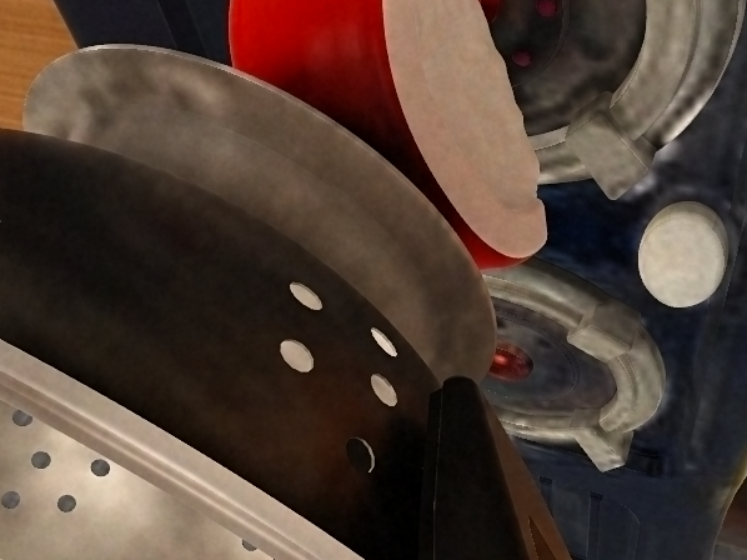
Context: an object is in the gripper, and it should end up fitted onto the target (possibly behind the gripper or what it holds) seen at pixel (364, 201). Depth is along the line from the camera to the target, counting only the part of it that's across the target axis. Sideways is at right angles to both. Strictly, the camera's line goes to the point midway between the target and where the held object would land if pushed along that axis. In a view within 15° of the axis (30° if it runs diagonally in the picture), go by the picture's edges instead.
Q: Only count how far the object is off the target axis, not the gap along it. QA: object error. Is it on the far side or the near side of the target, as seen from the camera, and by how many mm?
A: Near side, 3 mm
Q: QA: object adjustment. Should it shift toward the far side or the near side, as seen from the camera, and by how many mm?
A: Far side, 3 mm
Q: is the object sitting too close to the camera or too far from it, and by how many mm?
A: too close to the camera, 3 mm
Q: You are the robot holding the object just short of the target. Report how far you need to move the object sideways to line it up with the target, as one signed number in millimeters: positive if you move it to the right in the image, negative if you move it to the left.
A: +8 mm
